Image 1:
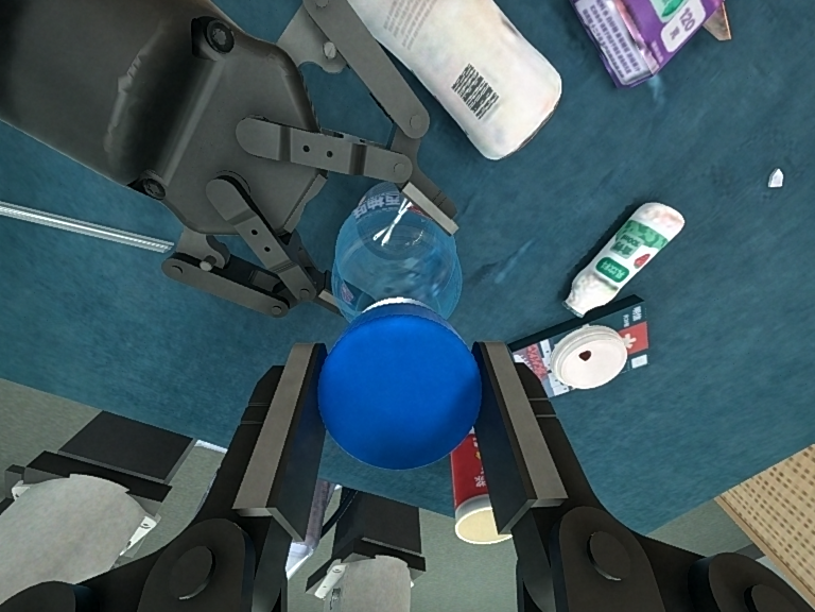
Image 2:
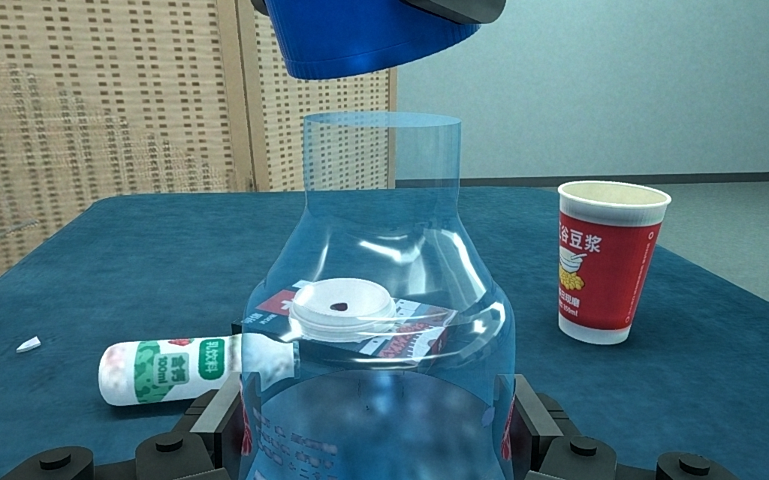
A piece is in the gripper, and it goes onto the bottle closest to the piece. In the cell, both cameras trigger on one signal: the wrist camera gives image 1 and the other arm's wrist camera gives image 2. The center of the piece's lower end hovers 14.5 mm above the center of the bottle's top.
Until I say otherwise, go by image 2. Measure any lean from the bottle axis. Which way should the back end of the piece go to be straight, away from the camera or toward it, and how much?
Away from the camera, 12.5 degrees.

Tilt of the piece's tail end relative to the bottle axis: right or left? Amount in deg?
left, 14.5°

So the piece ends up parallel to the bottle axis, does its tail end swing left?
no

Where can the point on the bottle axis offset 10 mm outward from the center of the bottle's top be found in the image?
(383, 68)

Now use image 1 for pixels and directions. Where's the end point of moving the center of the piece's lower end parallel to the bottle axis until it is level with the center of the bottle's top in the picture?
(398, 339)

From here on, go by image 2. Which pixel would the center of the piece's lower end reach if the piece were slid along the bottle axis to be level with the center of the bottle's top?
(382, 117)

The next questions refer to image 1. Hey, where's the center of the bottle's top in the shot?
(399, 340)

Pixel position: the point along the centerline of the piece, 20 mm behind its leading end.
(400, 398)

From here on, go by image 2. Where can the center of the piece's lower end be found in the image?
(383, 45)

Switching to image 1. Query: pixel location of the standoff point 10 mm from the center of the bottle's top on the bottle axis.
(399, 358)

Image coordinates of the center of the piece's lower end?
(399, 367)

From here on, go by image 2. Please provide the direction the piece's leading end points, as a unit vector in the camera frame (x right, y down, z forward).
[0.24, 0.83, 0.50]

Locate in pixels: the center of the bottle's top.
(382, 117)

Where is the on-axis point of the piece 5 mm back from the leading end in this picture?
(377, 20)

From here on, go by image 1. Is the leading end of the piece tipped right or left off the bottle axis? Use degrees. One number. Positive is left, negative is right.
0.5
